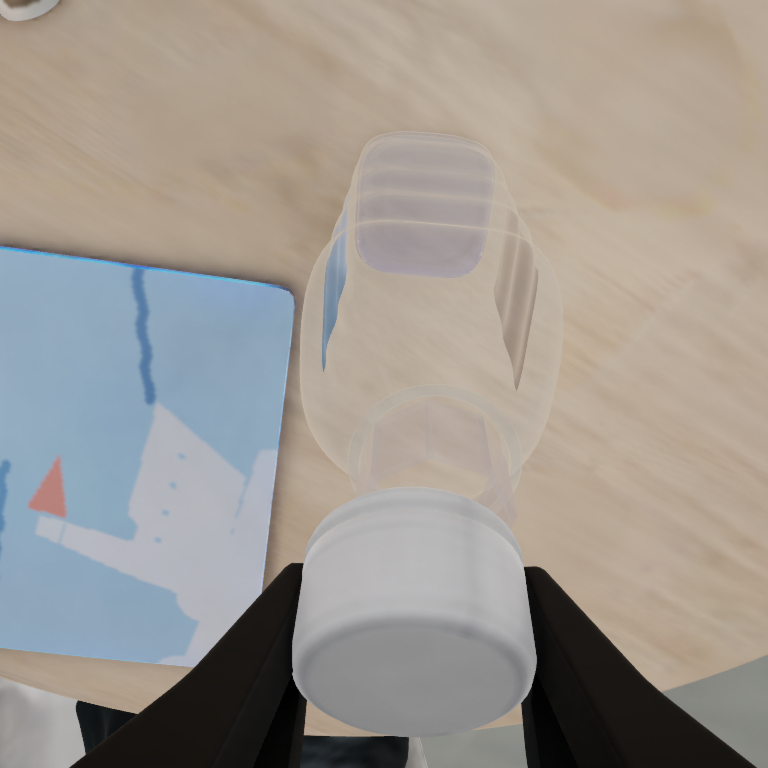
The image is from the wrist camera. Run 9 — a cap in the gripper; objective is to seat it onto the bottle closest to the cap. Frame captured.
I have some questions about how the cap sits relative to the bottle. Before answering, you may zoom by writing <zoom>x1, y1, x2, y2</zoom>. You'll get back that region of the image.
<zoom>200, 290, 630, 720</zoom>
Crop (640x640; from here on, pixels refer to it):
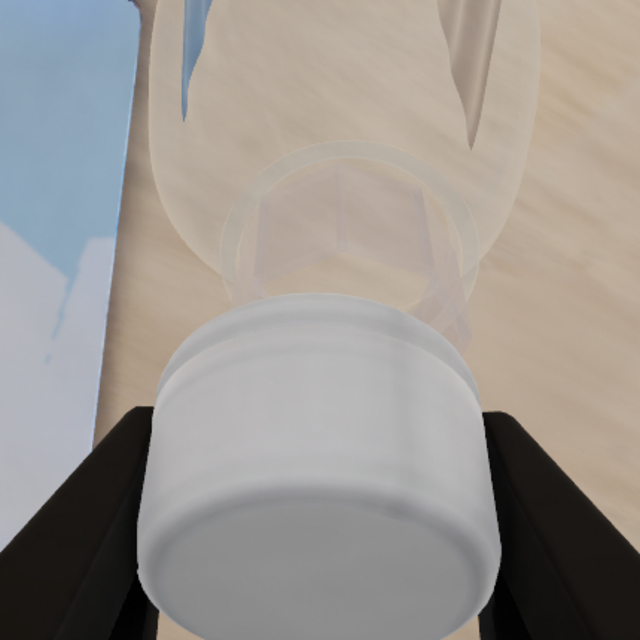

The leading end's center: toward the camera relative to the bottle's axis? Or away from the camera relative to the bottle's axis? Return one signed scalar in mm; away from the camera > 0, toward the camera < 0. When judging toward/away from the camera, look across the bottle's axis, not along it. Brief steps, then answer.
Leading end at (317, 388), bottle at (348, 343)
Gap along the axis ≈ 9.3 mm
Pushed straight on, it lands at (317, 331)
Its miss has a component of 12.1 px toward the camera
Scale that way ≈ 7.18 px/mm
Offset = 12.1 / 7.18 = 1.7 mm
Final answer: -1.7

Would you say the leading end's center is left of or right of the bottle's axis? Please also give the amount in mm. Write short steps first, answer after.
Leading end at (317, 388), bottle at (348, 343)
Gap along the axis ≈ 9.3 mm
Pushed straight on, it lands at (317, 331)
Its miss has a component of 31.4 px left
Scale that way ≈ 9.05 px/mm
Offset = 31.4 / 9.05 = 3.5 mm
Final answer: left, 3.5 mm

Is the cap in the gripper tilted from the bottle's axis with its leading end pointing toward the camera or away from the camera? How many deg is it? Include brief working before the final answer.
If it were straight, the cap would be seen about 41° from end-on
It's seen about 52° from end-on
Its back end leans 52 - 41 = 11° away from the camera, so its leading end points toward the camera
Final answer: toward, 11°
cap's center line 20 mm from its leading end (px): (315, 571)
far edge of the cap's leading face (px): (321, 476)
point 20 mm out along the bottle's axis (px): (354, 478)
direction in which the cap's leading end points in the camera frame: [0.04, -0.63, 0.78]
